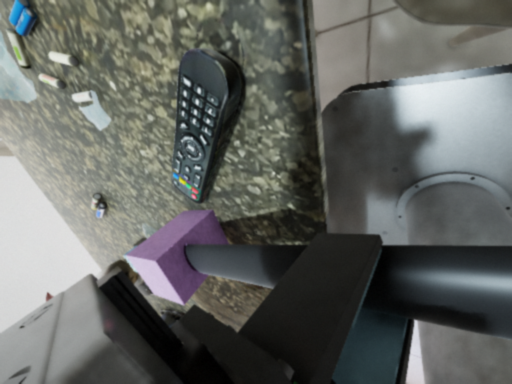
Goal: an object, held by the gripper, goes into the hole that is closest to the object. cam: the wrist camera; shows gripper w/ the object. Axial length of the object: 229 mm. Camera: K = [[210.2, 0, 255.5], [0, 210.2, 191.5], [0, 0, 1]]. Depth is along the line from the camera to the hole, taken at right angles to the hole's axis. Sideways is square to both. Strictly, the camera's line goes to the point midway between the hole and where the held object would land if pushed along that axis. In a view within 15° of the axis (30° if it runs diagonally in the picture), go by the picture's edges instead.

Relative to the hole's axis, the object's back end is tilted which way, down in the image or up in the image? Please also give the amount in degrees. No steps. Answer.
1° up
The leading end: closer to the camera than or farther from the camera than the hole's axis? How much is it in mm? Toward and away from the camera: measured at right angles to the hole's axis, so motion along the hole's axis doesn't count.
0 mm
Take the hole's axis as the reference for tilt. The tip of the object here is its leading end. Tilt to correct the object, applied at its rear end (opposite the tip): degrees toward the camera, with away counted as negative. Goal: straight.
-13°
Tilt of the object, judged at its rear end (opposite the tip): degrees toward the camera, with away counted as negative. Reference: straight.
13°
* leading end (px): (194, 261)
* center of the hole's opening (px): (191, 260)
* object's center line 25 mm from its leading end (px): (206, 262)
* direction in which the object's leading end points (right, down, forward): [-0.68, 0.17, 0.72]
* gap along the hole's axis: 6 mm
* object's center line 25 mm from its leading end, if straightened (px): (210, 263)
